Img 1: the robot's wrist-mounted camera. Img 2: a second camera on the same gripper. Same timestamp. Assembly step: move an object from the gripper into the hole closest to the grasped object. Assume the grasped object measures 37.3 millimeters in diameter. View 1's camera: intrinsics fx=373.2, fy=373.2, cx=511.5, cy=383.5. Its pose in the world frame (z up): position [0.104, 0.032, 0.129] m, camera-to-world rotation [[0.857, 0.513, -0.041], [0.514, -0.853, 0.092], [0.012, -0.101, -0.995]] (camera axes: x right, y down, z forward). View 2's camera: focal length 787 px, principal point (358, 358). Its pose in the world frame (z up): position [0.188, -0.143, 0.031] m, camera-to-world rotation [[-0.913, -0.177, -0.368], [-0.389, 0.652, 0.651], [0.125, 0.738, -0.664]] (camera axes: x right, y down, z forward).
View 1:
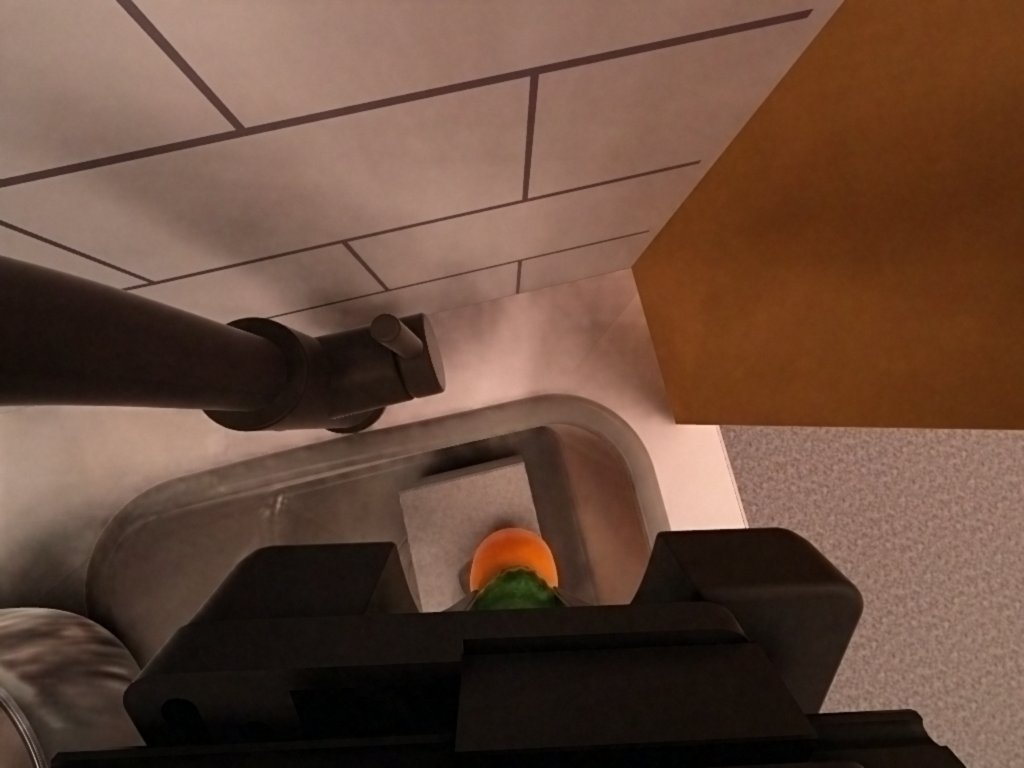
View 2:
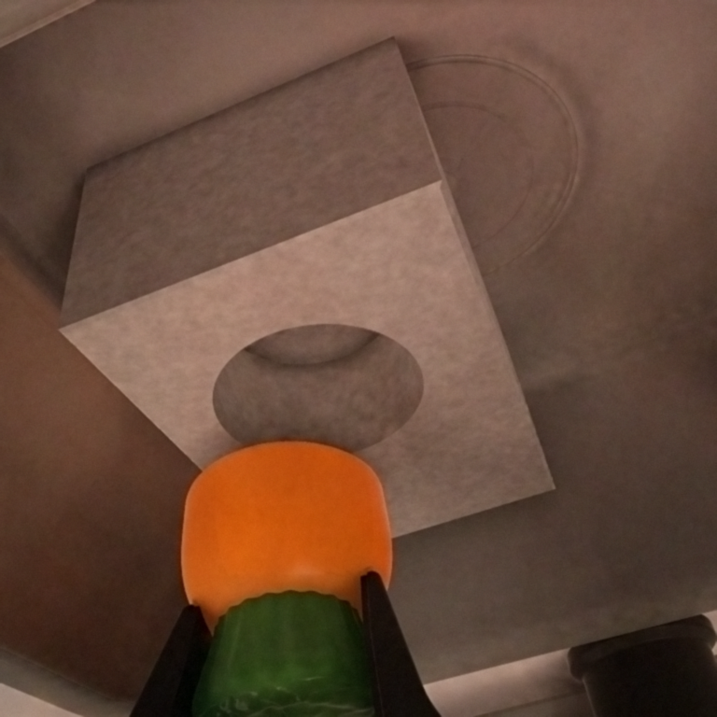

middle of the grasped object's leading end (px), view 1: (513, 567)
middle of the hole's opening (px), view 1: (491, 594)
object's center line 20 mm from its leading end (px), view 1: (514, 589)
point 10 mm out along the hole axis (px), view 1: (490, 604)
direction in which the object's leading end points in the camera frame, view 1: [-0.01, 0.05, 1.00]
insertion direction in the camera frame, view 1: [-0.01, 0.10, 0.99]
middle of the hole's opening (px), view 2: (319, 397)
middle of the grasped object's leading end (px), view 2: (285, 501)
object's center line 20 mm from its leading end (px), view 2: (291, 598)
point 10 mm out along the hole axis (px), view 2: (324, 442)
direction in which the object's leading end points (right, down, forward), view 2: [-0.12, -0.70, 0.70]
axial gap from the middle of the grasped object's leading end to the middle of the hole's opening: 10.1 mm
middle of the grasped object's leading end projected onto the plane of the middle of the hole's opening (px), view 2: (281, 457)
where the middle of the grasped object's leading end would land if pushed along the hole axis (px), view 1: (513, 559)
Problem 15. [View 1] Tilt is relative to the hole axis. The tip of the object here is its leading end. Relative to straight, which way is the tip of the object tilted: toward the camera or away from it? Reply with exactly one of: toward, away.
toward
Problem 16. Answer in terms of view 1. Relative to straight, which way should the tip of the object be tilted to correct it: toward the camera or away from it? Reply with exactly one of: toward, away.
away
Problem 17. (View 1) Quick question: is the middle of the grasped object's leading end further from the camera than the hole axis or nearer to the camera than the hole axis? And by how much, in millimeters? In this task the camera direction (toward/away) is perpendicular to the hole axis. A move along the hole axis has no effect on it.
16.4 mm nearer
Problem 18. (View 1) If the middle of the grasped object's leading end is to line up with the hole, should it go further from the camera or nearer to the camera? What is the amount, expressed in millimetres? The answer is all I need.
16.4 mm further
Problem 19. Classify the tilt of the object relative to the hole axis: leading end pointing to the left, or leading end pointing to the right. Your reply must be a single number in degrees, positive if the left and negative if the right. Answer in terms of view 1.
0
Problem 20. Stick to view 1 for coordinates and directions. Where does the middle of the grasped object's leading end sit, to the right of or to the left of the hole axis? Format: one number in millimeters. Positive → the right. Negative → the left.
9.9
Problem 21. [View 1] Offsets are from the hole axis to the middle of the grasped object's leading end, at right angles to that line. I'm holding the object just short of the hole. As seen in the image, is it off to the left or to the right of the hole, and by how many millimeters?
To the right, 9.9 mm
